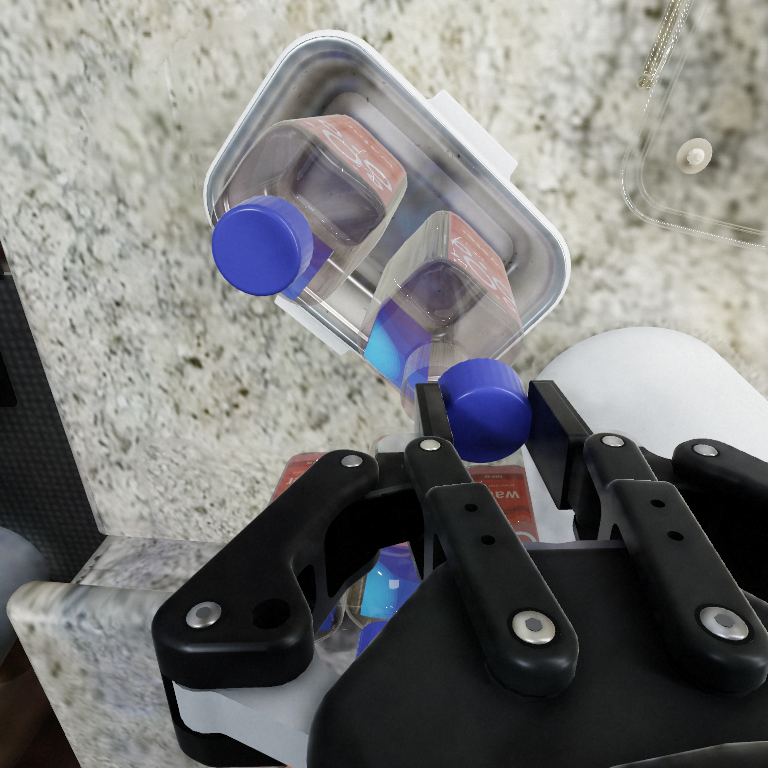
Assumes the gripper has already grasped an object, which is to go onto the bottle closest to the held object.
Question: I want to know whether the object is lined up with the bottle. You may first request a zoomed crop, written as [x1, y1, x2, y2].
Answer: [340, 210, 610, 480]
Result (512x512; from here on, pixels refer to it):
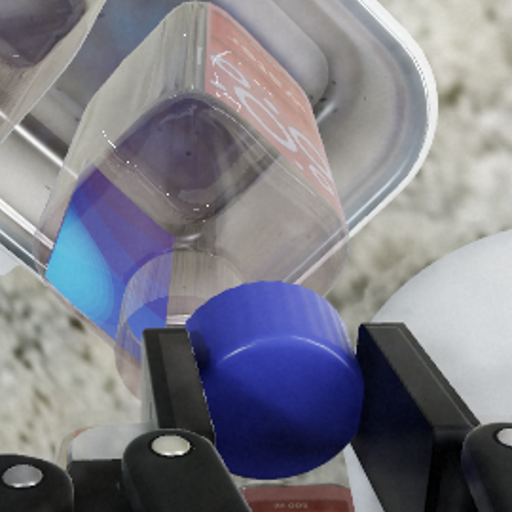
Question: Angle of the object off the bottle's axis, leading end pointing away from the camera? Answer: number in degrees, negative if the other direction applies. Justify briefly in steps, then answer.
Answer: If it were straight, the object would be seen about 29° from end-on
It's seen about 35° from end-on
Its rear end leans 35 - 29 = 6° away from the camera, so its leading end points towards the camera
Final answer: -6
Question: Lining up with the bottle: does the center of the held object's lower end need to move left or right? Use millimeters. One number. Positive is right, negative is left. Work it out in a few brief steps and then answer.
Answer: Leading end at [260, 356], bottle at [181, 356]
Gap along the axis ≈ 10.3 mm
Pushed straight on, it lands at [258, 330]
Its miss has a component of 76.8 px right
Scale that way ≈ 5.39 px/mm
Offset = 76.8 / 5.39 = 14.2 mm
Final answer: -14.2
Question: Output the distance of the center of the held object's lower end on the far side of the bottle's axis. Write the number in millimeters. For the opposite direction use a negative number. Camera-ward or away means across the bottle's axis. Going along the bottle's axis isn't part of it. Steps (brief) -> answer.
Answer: Leading end at [260, 356], bottle at [181, 356]
Gap along the axis ≈ 10.3 mm
Pushed straight on, it lands at [258, 330]
Its miss has a component of 25.4 px towards the camera
Scale that way ≈ 4.72 px/mm
Offset = 25.4 / 4.72 = 5.4 mm
Final answer: -5.4
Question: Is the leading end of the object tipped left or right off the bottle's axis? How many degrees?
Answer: Left, 7°
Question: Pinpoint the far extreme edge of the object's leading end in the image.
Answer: [258, 426]
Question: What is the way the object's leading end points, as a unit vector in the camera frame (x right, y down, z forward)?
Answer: [-0.01, -0.54, 0.84]
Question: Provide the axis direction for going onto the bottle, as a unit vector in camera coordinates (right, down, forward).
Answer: [0.11, -0.46, 0.88]
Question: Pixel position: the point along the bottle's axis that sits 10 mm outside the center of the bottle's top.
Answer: [179, 382]
